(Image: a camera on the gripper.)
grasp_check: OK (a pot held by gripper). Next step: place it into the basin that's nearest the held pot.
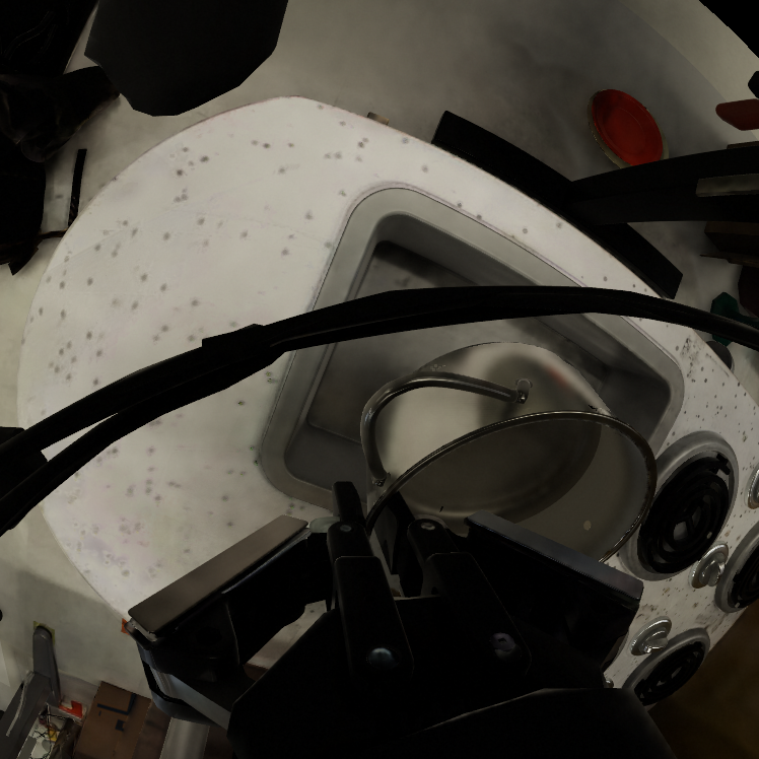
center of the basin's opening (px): [506, 424]
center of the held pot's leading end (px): [482, 437]
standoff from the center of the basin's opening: 34.4 mm
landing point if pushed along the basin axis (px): [462, 415]
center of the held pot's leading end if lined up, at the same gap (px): [530, 447]
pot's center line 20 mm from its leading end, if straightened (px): [496, 454]
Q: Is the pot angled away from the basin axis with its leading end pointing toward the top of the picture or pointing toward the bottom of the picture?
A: up
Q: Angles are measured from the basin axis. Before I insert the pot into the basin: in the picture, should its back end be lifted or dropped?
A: Lifted
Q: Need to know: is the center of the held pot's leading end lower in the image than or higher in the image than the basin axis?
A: higher
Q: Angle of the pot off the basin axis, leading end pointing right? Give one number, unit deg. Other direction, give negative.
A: 0
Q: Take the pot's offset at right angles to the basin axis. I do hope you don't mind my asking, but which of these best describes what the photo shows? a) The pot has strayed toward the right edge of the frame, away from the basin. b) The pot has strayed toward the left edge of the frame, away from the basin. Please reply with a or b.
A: b
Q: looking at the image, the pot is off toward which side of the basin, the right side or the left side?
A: the left side
